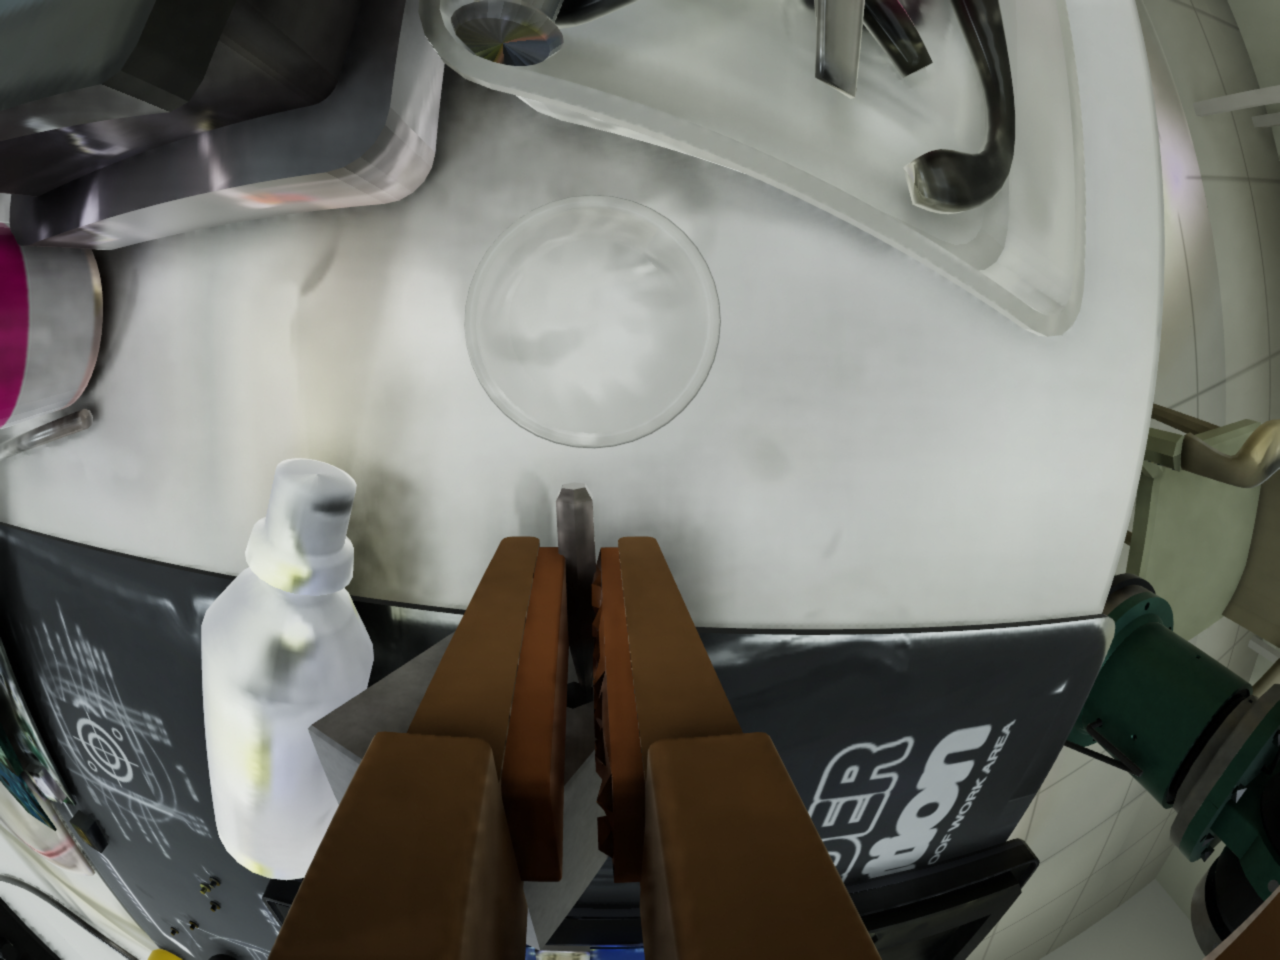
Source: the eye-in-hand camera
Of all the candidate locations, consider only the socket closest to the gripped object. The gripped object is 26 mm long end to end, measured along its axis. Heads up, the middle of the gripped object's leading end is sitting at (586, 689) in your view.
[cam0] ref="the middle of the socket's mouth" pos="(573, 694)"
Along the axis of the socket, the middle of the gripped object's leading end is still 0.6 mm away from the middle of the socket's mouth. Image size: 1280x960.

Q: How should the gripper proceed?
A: Move the gripped object 1.6 mm left. Then slide it straight in.
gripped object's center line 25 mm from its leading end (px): (574, 497)
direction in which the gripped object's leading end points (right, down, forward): [0.01, 0.96, 0.26]
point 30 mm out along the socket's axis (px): (560, 458)
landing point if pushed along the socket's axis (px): (586, 693)
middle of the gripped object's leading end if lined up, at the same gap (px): (573, 690)
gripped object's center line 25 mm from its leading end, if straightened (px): (576, 497)
